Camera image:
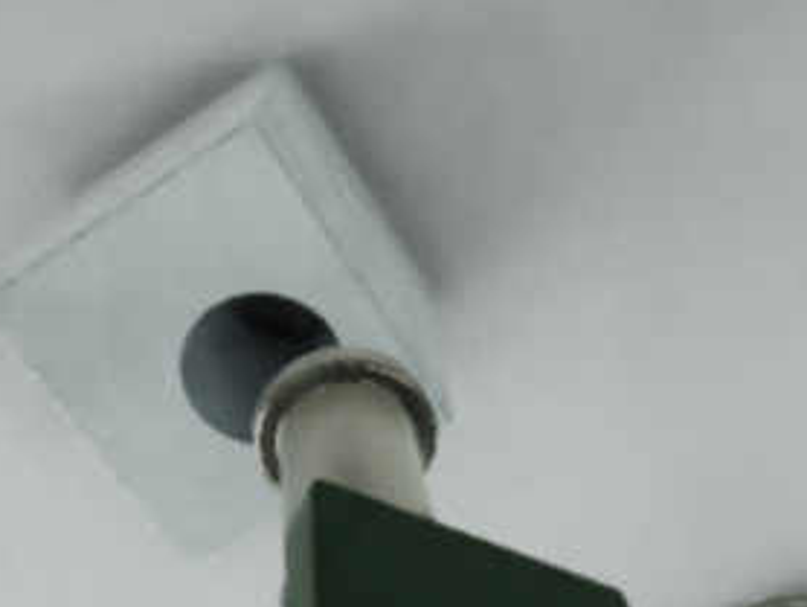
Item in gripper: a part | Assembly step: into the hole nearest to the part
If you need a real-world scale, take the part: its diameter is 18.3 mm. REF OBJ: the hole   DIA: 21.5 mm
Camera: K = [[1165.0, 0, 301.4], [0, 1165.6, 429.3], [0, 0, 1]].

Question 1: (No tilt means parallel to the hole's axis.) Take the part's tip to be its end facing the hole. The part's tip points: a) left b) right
a

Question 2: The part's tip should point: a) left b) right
b

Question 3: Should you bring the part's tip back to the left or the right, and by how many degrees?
The right, 6°

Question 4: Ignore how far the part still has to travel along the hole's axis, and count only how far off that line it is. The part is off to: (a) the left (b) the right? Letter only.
b

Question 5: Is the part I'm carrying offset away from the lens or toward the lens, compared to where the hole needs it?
It's offset toward the lens.

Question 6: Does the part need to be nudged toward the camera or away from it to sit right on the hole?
Away from it

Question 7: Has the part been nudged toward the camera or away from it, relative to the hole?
Toward it
